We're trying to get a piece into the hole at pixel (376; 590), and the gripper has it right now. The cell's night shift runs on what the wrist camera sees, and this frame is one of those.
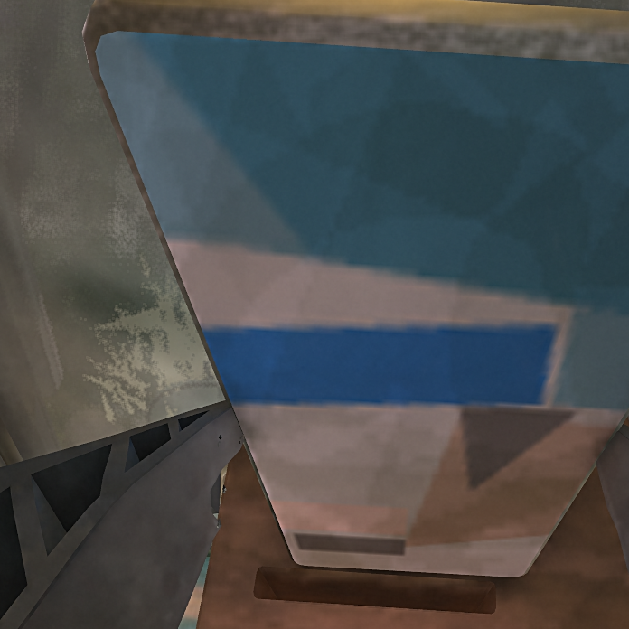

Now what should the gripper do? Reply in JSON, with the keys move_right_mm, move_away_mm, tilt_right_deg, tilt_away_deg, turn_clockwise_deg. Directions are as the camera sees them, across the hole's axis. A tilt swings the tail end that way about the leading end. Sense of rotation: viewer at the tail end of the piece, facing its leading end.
{"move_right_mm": -8.3, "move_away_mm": -7.7, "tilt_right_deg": 2, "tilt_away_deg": -3, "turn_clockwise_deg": 0}
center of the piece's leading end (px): (409, 562)
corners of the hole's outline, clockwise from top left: (257, 565), (495, 581), (496, 614), (252, 598)
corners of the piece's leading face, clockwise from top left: (298, 545), (520, 558), (521, 579), (295, 567)
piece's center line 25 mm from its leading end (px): (413, 517)
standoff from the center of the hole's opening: 3.6 mm
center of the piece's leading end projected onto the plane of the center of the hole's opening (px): (408, 567)
